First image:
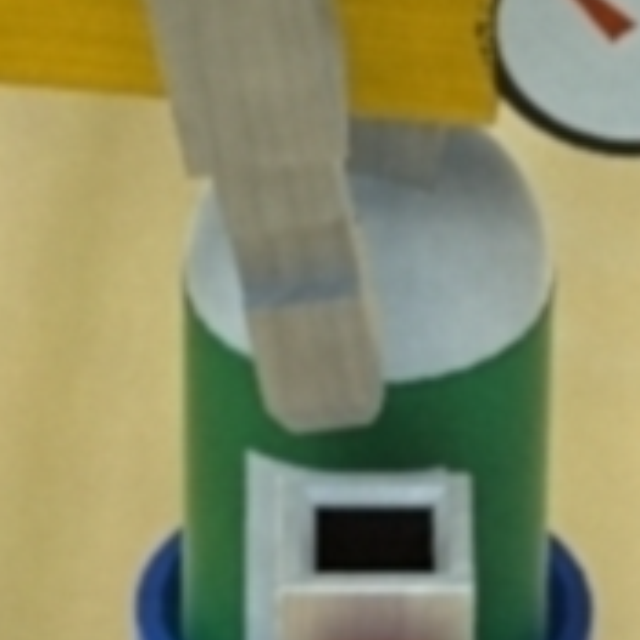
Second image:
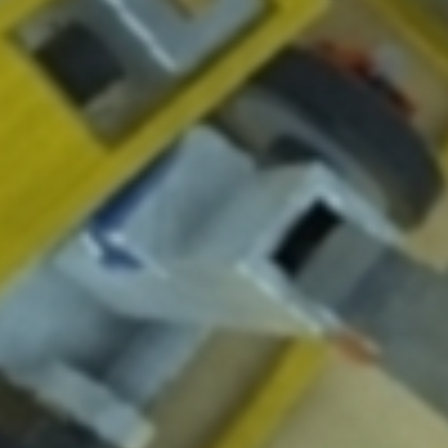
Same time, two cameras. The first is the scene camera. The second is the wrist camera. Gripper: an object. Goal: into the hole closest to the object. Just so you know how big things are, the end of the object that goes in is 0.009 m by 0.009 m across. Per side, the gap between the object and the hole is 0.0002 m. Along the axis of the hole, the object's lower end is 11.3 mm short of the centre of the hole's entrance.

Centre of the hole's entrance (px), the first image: (374, 529)
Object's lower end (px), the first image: (332, 401)
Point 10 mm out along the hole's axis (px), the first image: (376, 425)
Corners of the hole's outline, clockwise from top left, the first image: (307, 489), (439, 489), (442, 570), (308, 570)
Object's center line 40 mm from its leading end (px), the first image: (245, 19)
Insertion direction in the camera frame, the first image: [0.00, 0.76, 0.65]
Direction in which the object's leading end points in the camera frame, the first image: [0.17, 0.64, 0.75]
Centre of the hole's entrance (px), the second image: (325, 250)
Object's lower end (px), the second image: (335, 267)
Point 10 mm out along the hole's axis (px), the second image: (357, 250)
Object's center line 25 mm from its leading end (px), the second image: (430, 329)
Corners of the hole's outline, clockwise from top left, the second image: (320, 188), (382, 240), (329, 312), (265, 260)
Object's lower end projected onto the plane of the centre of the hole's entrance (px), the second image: (298, 267)
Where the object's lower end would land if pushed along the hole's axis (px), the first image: (330, 519)

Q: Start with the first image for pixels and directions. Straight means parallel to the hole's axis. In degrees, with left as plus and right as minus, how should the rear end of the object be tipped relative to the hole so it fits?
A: -9.5°

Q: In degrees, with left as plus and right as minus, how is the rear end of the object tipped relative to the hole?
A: +9.5°

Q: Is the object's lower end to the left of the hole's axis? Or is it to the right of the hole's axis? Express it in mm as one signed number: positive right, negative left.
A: -3.4

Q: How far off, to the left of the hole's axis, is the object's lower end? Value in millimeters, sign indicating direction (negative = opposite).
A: 3.4

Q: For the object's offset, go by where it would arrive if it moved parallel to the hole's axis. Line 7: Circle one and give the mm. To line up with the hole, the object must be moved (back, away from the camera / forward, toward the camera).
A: Forward, toward the camera, 1.3 mm

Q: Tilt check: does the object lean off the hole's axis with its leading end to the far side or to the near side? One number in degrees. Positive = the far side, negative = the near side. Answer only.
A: 8.9
